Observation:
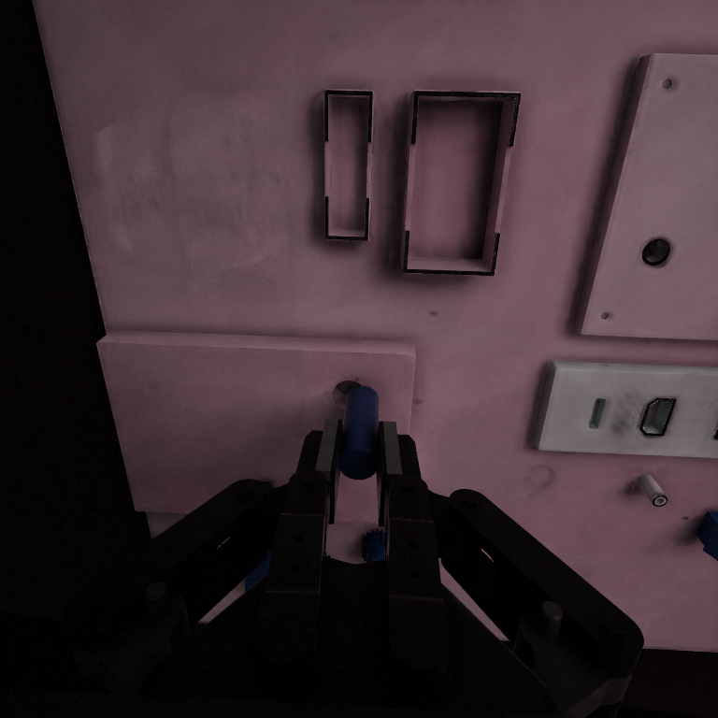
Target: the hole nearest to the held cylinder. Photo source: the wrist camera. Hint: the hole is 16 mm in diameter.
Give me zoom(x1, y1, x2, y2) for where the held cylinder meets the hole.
zoom(270, 370, 410, 510)
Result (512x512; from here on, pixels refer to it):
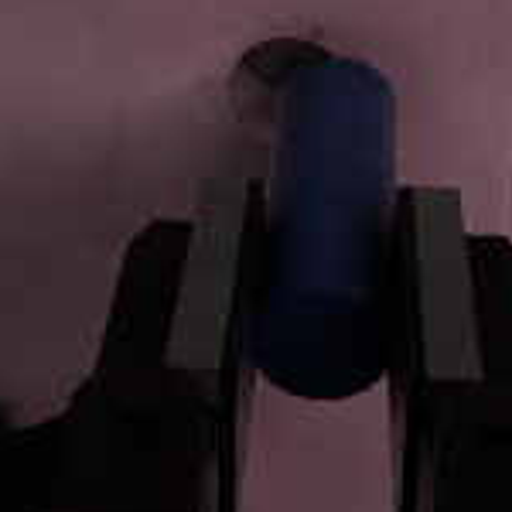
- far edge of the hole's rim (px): (283, 145)
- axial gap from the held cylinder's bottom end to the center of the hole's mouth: 5.3 mm
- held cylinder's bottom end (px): (337, 107)
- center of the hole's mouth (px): (288, 93)
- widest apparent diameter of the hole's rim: 122 px
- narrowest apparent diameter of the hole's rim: 106 px
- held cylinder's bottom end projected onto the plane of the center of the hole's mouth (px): (339, 86)
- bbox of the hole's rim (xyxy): [227, 39, 349, 145]

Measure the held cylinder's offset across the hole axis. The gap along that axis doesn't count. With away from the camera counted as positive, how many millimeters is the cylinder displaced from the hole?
-1.8 mm

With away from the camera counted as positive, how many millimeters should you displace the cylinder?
1.8 mm

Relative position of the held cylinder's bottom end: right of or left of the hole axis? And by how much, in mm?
6.6 mm right

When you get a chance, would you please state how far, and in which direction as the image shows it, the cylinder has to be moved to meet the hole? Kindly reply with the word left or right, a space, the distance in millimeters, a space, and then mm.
left 6.6 mm
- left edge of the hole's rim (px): (226, 87)

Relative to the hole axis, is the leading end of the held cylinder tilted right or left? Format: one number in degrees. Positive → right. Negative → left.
0
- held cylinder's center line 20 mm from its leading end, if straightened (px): (331, 193)
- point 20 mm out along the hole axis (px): (277, 176)
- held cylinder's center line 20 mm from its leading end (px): (332, 192)
